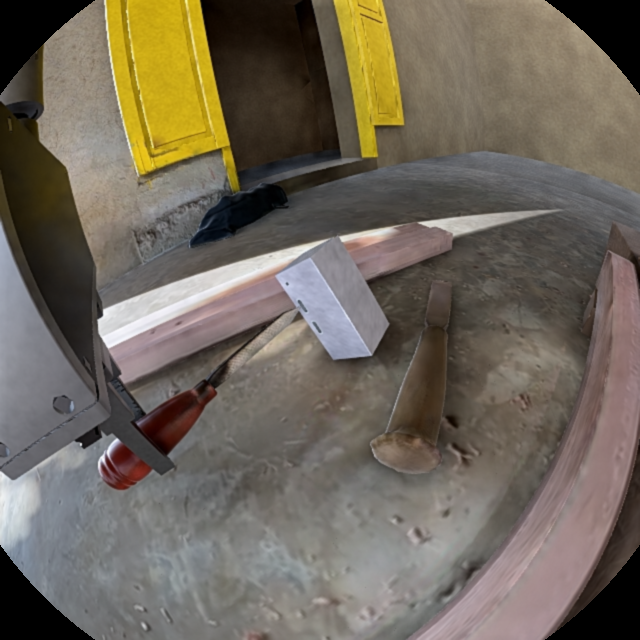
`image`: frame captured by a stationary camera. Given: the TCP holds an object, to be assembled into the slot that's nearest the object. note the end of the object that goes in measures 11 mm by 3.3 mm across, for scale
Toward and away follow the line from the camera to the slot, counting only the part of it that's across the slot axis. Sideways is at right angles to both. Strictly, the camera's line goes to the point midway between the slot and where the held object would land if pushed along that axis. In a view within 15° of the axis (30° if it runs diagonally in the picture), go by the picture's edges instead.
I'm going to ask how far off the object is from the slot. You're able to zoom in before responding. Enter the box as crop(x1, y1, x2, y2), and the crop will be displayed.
crop(240, 270, 340, 370)
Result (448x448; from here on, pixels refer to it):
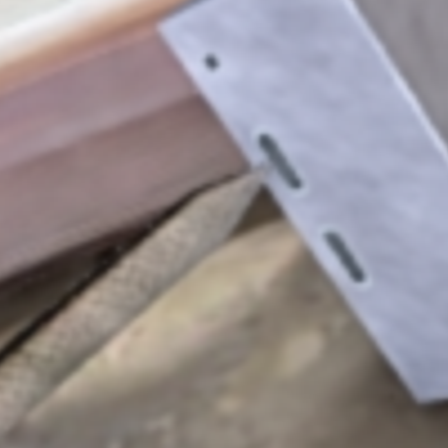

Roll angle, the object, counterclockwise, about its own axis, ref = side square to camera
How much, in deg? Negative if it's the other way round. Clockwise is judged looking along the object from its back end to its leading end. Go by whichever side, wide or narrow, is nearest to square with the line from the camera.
-30

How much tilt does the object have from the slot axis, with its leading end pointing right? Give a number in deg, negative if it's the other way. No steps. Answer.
6

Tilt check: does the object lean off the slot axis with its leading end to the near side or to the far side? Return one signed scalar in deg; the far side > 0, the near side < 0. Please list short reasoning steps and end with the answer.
If it were straight, the object would be seen about 52° from end-on
It's seen about 67° from end-on
Its back end leans 67 - 52 = 15° to the far side, so its leading end points to the near side
Answer: -15

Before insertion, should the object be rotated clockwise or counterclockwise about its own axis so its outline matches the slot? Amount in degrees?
Counterclockwise, 15 degrees

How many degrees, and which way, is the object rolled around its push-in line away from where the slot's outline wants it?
15° clockwise.

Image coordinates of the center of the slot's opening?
(280, 162)

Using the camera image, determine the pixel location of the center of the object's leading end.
(267, 166)

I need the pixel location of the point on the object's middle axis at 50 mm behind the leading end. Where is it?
(45, 353)

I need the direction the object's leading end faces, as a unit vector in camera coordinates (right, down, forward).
[0.68, -0.61, 0.42]

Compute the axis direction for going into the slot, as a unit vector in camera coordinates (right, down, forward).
[0.50, -0.60, 0.63]

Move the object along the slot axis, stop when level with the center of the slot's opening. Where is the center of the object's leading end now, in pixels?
(272, 160)

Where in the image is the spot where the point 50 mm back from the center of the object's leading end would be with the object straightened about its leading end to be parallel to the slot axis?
(84, 358)
